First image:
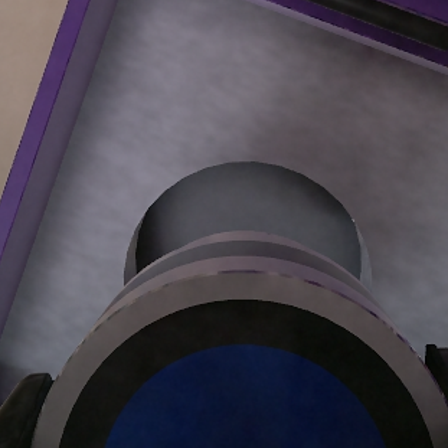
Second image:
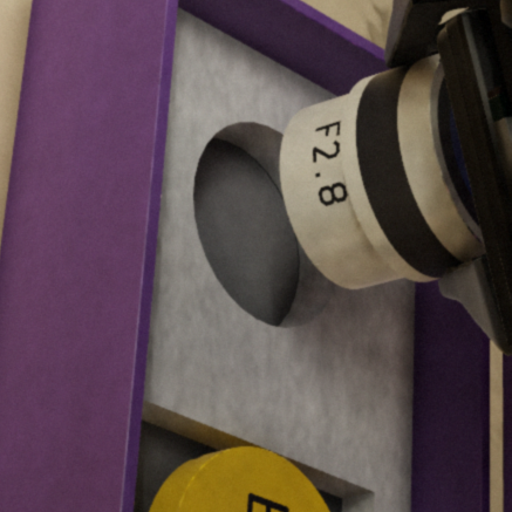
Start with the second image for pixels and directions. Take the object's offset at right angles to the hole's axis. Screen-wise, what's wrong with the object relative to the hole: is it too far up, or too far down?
It's too far up on the screen.
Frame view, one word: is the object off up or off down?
up
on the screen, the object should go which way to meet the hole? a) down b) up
a
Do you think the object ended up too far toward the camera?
Yes
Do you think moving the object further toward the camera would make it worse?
Yes
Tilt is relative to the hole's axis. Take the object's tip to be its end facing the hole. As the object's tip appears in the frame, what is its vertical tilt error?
Tip tilted up
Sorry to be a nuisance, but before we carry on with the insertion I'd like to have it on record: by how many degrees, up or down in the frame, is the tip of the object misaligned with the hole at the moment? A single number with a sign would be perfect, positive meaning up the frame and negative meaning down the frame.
+2°
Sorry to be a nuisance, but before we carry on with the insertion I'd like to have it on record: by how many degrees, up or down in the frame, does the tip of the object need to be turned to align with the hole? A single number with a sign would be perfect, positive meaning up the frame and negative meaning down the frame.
-2°
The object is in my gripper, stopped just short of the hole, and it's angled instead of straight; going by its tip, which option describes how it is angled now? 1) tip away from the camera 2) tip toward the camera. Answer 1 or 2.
2
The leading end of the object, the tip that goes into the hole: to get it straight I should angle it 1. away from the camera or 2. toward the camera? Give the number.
1
